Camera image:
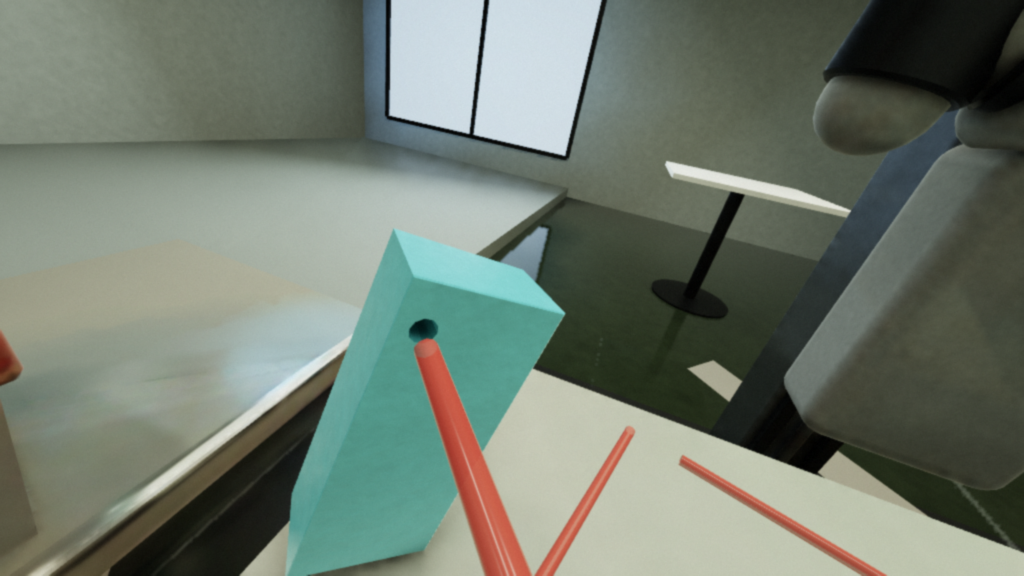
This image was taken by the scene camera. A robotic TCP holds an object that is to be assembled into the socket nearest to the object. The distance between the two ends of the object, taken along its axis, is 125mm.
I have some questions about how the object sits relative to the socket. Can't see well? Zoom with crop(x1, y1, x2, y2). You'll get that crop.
crop(370, 280, 540, 450)
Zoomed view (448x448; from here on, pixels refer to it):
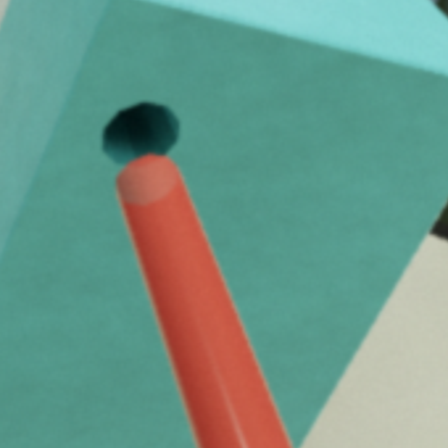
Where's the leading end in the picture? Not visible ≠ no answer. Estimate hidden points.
(147, 180)
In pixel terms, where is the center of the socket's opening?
(141, 135)
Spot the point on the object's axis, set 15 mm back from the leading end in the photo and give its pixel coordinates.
(194, 309)
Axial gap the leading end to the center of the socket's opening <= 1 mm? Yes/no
No
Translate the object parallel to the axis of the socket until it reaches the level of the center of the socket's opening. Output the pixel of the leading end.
(139, 157)
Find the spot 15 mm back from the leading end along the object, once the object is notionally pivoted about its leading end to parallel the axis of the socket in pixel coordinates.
(192, 306)
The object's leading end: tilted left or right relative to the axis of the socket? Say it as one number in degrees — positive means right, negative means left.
0
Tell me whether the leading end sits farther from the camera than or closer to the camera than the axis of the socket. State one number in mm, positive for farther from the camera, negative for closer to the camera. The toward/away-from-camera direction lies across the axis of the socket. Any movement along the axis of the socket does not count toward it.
+2.2
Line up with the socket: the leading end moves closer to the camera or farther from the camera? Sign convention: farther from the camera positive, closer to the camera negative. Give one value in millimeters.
-2.2
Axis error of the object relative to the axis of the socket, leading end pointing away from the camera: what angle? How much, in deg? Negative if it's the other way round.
-1
